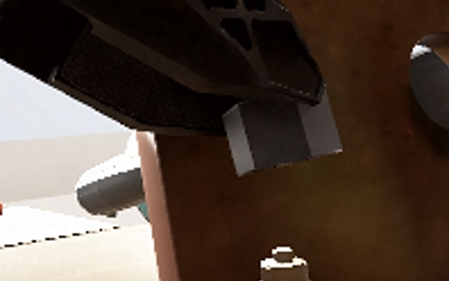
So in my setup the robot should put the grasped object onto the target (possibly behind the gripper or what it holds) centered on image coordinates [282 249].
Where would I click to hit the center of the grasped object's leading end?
(288, 163)
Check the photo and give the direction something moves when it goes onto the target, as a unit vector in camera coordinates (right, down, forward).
[0.09, 1.00, 0.01]
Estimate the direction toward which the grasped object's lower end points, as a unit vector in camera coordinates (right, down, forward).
[0.23, 0.97, -0.12]
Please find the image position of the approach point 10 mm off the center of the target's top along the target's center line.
(278, 208)
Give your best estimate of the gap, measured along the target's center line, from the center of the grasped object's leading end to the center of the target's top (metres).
0.021
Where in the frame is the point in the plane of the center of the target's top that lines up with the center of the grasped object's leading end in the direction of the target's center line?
(296, 250)
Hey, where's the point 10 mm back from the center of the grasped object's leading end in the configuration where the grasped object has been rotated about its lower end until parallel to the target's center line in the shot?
(284, 122)
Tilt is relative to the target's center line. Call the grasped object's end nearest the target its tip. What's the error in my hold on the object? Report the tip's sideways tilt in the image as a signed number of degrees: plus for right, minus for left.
10°
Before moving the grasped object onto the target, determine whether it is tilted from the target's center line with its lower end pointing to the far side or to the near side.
Near side
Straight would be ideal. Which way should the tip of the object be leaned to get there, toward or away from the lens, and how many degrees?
Away from the lens, 5°
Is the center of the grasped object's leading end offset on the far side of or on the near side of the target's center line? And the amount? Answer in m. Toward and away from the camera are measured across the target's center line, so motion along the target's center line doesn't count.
Hard to tell from this view: probably between 0.011 m to the near side and 0.000 m. A closer look or another angle would help.
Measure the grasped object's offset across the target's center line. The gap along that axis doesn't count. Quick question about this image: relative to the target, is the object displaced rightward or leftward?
It's displaced rightward.
